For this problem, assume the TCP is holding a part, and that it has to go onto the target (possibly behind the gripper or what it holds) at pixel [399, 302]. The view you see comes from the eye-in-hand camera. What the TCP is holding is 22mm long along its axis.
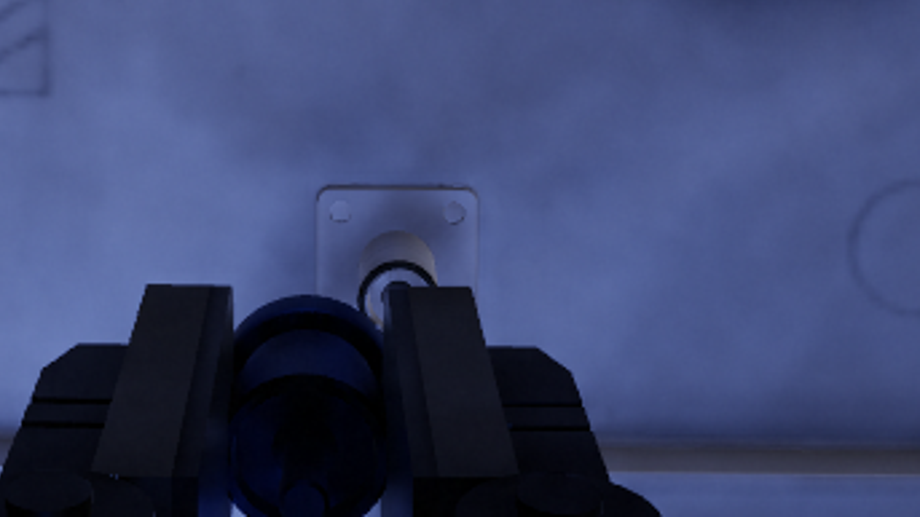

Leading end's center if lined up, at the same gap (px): [404, 400]

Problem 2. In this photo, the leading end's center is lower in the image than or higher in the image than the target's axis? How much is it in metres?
Higher, 0.0023 m

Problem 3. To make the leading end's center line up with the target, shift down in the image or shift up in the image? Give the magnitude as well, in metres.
Down, 0.0023 m
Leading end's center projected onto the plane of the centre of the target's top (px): [318, 280]
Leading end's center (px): [307, 373]
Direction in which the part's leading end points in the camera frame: [0.00, -0.21, 0.98]
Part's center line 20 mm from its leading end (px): [303, 488]

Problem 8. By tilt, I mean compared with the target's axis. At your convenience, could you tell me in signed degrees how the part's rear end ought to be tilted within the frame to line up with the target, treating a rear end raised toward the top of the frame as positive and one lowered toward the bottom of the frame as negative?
+8°

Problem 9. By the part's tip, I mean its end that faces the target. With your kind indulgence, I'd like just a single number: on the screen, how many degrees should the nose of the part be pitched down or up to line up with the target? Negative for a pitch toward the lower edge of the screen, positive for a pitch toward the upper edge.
-8°

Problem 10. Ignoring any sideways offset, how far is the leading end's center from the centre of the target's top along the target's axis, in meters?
Can't tell exactly from nearly end-on: about 0.0170 to 0.0380 m. A look from the side would help.
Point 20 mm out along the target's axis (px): [402, 356]
